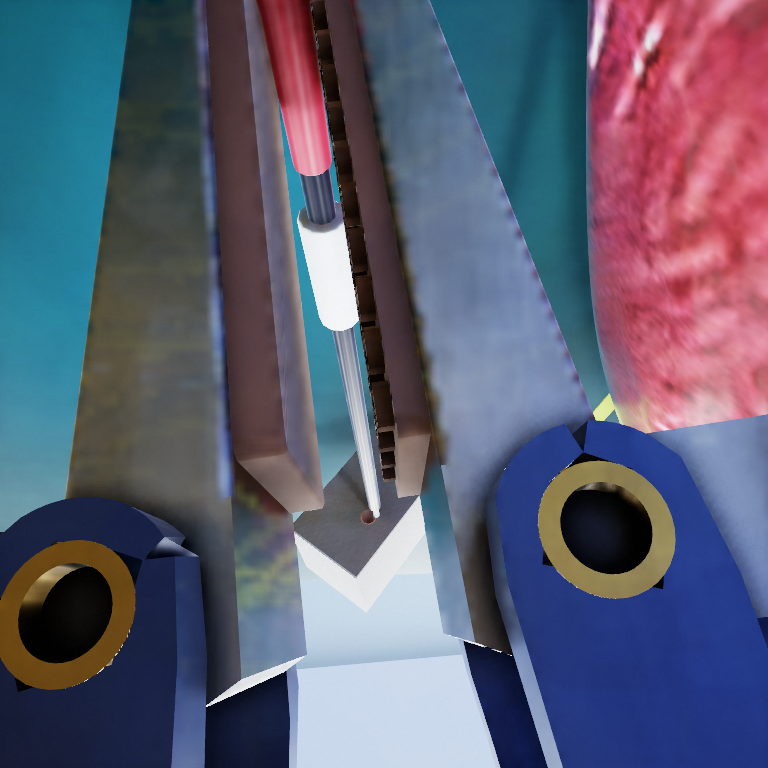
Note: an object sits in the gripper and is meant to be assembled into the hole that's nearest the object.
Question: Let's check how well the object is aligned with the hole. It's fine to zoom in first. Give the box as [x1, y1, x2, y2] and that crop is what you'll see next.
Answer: [330, 460, 430, 560]
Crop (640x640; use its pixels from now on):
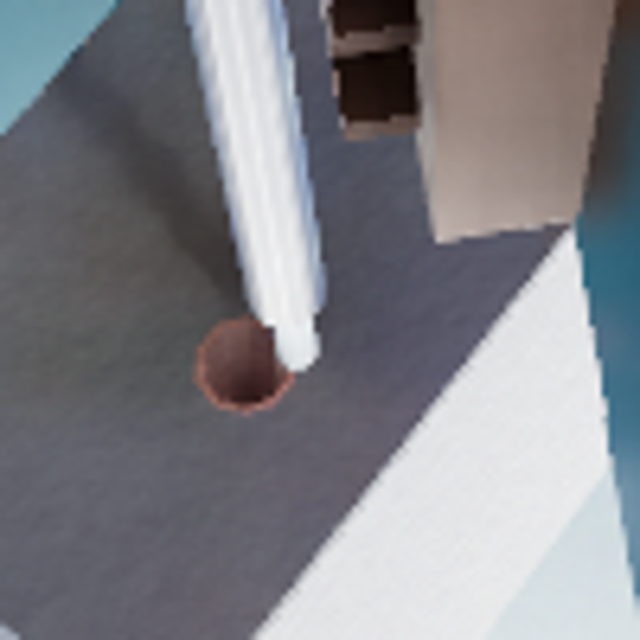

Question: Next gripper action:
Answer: Swing the object's rear end 8 deg further from the camera, pivoting on its leading end. Move the object 0.003 m to the left. Then push it straight in.

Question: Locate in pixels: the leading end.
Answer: (296, 349)

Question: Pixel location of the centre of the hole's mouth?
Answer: (245, 364)

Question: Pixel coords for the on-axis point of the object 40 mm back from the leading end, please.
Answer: (249, 86)

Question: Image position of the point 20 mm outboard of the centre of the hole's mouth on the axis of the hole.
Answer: (211, 198)

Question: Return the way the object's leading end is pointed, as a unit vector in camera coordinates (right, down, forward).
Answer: [0.04, 0.50, 0.87]

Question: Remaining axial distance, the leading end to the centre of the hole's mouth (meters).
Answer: 0.001 m

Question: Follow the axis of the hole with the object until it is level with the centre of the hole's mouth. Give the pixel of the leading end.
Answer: (298, 357)

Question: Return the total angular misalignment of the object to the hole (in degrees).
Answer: 8 deg
